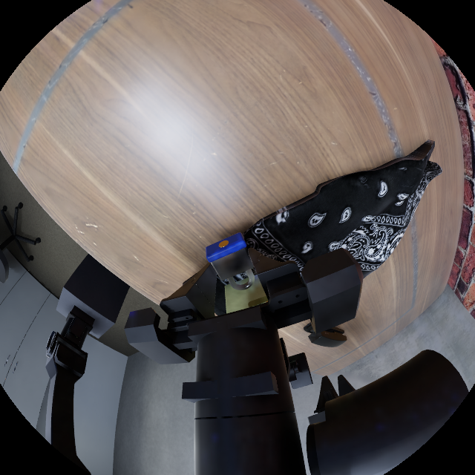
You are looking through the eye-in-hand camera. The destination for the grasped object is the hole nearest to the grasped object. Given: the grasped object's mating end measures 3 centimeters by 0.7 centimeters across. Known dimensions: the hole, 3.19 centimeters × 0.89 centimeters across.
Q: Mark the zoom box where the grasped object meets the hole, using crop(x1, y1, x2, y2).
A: crop(190, 230, 300, 340)
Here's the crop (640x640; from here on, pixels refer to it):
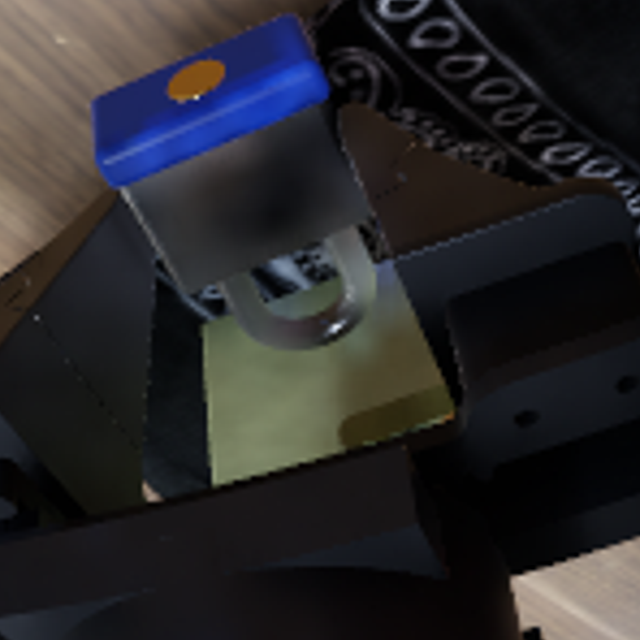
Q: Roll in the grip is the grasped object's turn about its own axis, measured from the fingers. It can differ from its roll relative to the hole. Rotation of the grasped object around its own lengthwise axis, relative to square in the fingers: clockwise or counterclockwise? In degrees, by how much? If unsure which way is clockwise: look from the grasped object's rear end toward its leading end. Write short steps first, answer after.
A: Across its leading end, its midline runs from [300, 351] to [356, 328]
Square in the fingers, that would run from [299, 348] to [357, 330]
So it's rolled about 8° counterclockwise
Final answer: Counterclockwise, 8 degrees
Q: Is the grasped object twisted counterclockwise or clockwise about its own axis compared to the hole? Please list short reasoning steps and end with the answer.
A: Across its leading end, its midline runs from [300, 351] to [356, 328]
Matched to the hole, that would run from [300, 349] to [357, 330]
So it's rolled about 6° counterclockwise
Final answer: Counterclockwise
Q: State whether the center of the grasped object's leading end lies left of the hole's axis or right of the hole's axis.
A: Left
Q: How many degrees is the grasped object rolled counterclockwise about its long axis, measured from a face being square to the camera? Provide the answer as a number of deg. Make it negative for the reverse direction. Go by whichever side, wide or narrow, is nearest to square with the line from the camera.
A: -6
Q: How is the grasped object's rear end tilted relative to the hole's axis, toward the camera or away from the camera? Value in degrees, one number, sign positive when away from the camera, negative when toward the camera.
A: 0
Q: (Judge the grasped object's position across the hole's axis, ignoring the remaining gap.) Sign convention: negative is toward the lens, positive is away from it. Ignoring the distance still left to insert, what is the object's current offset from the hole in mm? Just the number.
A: 12.5
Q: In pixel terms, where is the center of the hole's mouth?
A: [407, 412]
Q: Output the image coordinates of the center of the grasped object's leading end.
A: [328, 339]
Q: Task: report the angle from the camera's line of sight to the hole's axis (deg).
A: 40 degrees
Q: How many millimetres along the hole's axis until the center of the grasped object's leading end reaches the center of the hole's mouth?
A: 18.5 mm
